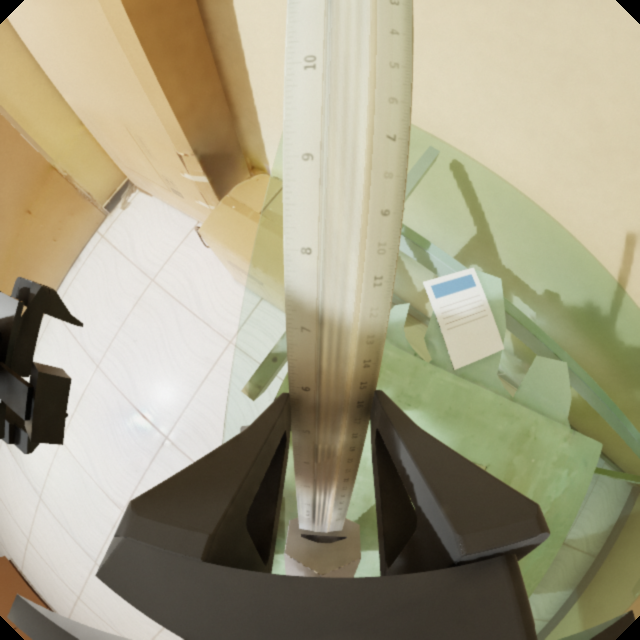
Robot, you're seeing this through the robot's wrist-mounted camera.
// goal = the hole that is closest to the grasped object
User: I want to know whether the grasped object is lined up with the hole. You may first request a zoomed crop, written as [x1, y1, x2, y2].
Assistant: [210, 370, 400, 560]
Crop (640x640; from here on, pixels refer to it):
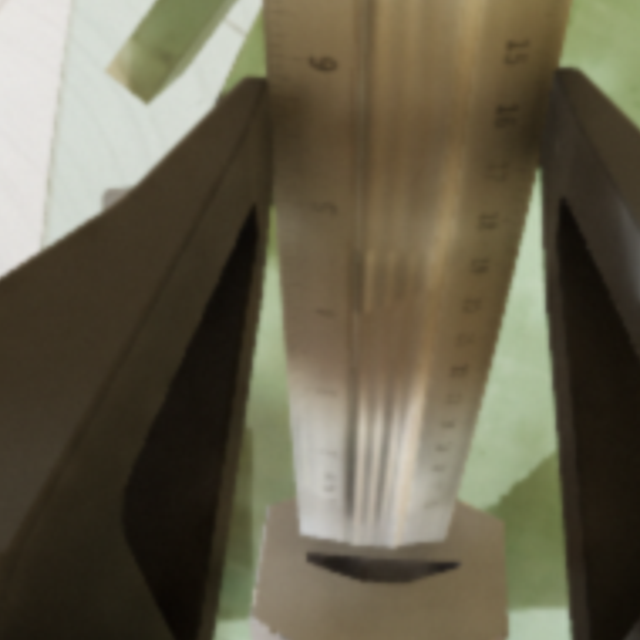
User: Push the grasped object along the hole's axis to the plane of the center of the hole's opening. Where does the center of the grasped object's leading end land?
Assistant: (369, 570)
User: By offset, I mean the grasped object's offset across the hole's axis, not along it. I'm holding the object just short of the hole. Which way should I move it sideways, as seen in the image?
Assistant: Right.
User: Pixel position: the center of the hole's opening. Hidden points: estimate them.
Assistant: (383, 570)
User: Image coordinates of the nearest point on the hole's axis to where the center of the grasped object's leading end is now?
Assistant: (387, 540)
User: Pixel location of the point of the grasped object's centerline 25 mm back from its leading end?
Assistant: (376, 503)
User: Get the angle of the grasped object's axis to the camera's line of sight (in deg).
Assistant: 19°
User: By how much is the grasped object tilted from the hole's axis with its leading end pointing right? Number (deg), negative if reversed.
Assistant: 0
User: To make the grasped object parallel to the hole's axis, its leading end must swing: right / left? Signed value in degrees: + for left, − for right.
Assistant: 0
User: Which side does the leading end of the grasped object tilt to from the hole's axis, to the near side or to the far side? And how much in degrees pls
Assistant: far side, 12°
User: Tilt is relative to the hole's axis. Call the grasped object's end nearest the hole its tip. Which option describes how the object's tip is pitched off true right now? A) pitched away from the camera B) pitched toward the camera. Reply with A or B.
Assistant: A
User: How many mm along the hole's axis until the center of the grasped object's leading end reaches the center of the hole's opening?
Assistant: 14.7 mm
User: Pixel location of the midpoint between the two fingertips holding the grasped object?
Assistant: (407, 116)
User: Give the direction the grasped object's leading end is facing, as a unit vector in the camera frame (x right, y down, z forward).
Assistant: [-0.03, 0.86, 0.52]
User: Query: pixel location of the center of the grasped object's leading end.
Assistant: (372, 540)
